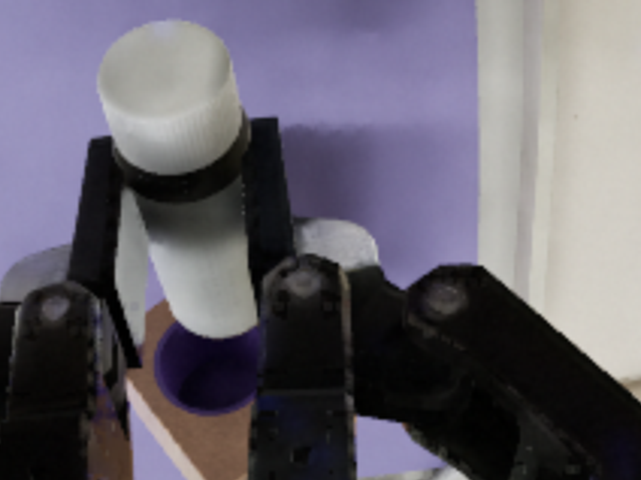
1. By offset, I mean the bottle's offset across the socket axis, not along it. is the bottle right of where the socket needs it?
yes

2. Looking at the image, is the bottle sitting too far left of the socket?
No

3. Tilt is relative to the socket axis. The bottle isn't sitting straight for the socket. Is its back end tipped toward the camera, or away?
Toward

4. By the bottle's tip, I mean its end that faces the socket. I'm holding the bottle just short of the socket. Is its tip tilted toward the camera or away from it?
Away from the camera.

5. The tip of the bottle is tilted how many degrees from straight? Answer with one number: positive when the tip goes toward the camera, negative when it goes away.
-3°
